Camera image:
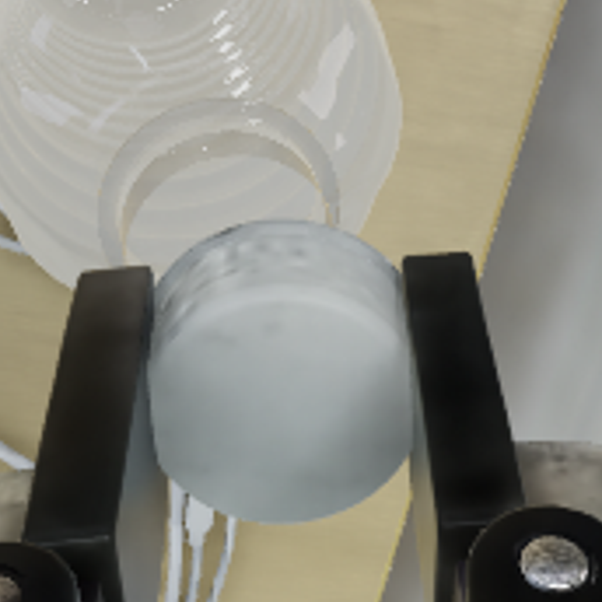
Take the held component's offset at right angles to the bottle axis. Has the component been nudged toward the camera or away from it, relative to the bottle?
Toward it
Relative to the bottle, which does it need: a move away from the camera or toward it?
away
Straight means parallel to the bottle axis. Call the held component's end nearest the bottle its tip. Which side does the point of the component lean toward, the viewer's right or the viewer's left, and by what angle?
The viewer's right, 9°
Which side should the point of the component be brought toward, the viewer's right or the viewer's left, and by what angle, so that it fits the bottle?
The viewer's left, 9°
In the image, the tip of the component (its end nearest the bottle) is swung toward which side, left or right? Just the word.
right
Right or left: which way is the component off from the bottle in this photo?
It's off to the right.
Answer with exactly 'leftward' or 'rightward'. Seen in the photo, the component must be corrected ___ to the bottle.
leftward
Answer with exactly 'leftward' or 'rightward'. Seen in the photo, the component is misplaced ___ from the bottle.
rightward
